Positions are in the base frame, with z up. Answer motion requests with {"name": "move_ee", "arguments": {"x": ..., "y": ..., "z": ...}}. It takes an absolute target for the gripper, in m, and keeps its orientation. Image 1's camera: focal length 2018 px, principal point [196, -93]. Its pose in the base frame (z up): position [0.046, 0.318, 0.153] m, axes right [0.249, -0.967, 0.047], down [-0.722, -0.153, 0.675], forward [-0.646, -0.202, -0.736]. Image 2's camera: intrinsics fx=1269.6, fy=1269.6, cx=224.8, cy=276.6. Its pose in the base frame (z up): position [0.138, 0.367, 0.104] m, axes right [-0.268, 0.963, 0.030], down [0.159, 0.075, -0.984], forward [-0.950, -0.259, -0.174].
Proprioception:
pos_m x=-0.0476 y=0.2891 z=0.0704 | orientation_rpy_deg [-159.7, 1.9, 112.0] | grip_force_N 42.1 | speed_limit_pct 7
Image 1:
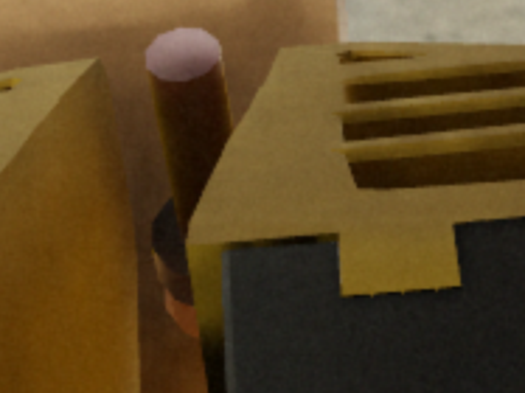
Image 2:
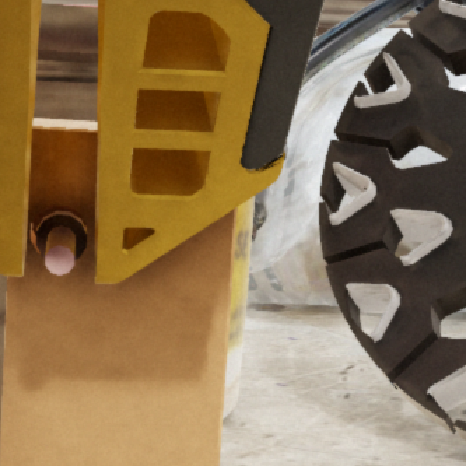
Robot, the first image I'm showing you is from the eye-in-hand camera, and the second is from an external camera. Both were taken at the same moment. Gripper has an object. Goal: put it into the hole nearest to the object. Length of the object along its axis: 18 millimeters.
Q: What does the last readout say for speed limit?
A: 7%
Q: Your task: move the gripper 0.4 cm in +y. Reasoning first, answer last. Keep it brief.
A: Now at x=-0.0476 y=0.2891 z=0.0704
Move by x=0.0000 y=0.0040 z=0.0000
x: -0.0476 + 0.0000 = -0.0476
y: 0.2891 + 0.0040 = 0.2931
z: 0.0704 + 0.0000 = 0.0704
Final answer: {"name": "move_ee", "arguments": {"x": -0.0476, "y": 0.2931, "z": 0.0704}}
